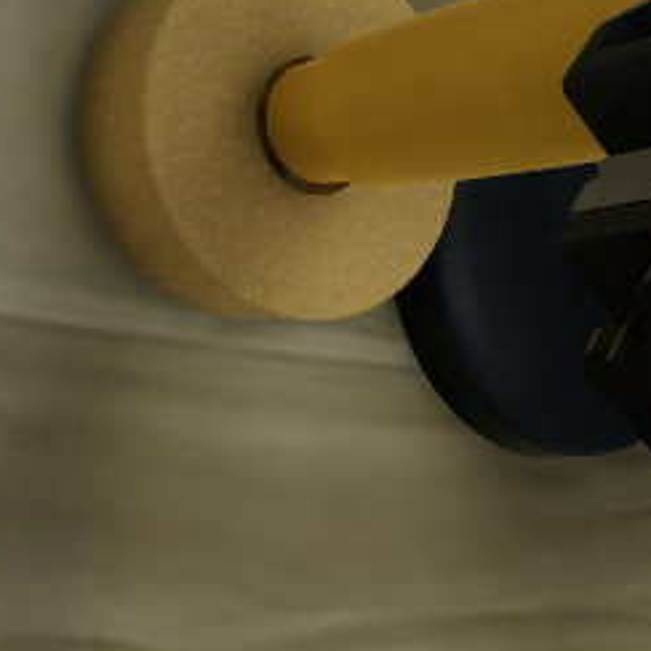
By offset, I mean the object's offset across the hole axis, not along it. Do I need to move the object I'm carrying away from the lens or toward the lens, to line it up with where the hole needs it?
I need to move it away from the lens.

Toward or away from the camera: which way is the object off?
Toward the camera
